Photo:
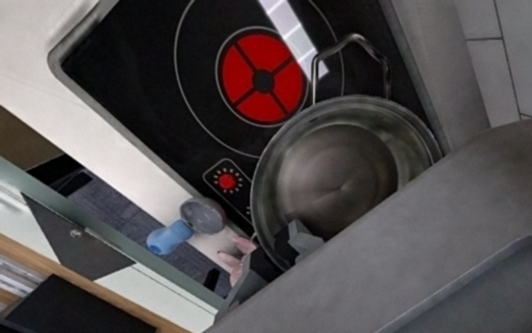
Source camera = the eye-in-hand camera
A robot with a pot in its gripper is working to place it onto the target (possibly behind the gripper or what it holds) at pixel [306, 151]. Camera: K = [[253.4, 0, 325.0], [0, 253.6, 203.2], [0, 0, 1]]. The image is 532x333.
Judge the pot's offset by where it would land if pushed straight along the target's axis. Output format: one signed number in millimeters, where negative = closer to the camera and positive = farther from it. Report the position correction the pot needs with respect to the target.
-7.6
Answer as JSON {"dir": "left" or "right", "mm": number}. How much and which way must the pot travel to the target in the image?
{"dir": "left", "mm": 17.6}
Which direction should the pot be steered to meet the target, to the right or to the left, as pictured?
It should be steered to the left.
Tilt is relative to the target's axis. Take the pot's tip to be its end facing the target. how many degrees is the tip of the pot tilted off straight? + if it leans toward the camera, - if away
-11°
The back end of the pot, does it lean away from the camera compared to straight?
No
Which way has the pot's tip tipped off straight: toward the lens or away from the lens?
Away from the lens, by 11°.
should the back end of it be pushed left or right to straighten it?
left
